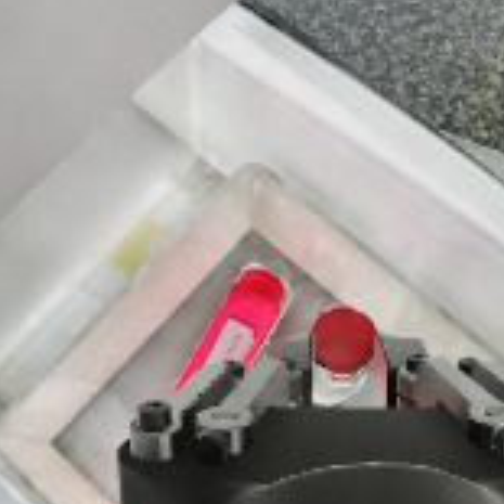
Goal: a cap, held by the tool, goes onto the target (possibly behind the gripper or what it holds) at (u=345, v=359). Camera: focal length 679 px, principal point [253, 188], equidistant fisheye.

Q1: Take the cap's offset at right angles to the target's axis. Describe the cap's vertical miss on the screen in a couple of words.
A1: Too far up
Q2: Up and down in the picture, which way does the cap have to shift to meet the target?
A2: Down
